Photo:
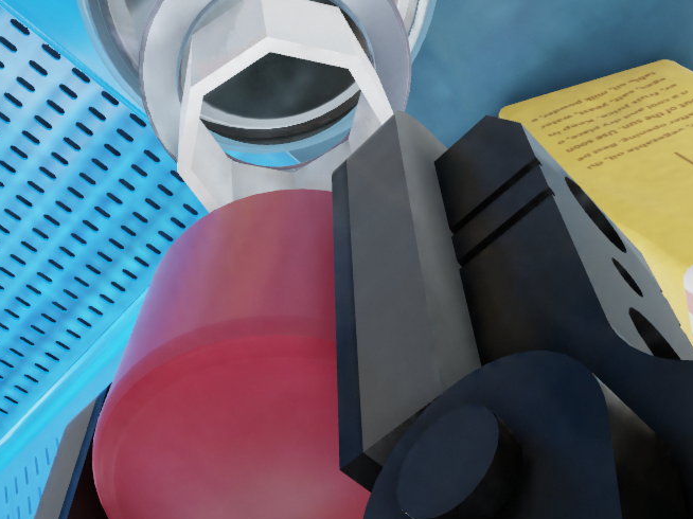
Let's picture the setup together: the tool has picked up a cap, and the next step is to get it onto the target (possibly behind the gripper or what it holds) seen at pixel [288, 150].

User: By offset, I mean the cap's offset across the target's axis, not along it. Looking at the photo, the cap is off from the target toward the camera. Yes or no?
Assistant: No
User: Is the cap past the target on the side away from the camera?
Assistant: Yes
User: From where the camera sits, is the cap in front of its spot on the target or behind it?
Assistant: behind
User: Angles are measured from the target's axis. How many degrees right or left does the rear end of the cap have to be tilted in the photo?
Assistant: 9° right.
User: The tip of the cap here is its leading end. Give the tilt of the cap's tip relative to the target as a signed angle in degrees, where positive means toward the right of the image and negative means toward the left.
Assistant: +9°
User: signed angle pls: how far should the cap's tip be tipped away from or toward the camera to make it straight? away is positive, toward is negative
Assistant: -2°
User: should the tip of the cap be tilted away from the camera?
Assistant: no
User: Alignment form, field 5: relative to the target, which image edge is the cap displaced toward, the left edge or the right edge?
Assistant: Left edge
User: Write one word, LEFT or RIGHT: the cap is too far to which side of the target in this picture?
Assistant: LEFT
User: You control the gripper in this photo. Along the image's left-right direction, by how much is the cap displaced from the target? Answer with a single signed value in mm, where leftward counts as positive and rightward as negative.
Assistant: +1.1 mm
